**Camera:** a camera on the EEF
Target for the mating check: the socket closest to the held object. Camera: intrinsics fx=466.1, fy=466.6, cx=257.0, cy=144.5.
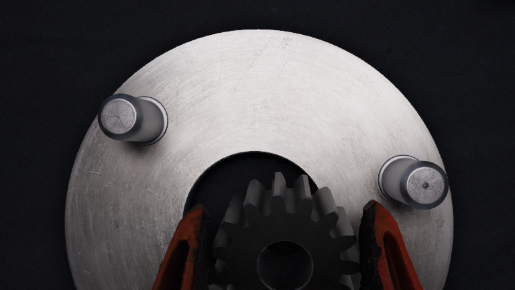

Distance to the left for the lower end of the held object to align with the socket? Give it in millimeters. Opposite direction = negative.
11
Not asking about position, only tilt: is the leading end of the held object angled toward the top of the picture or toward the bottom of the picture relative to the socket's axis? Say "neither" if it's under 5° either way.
up
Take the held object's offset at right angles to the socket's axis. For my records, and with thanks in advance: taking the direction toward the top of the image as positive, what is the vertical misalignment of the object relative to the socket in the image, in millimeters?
-2 mm
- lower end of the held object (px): [284, 233]
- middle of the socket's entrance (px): [254, 224]
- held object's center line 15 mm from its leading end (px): [284, 251]
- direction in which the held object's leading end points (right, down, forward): [0.06, -0.18, 0.98]
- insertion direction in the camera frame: [0.06, 0.00, 1.00]
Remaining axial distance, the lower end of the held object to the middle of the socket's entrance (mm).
Can't tell exactly when looking along the axis: about 0 to 17 mm. A look from the side would help.
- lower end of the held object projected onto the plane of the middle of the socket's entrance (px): [284, 229]
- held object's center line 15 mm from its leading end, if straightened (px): [284, 242]
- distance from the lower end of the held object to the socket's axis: 11 mm
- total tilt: 10.7°
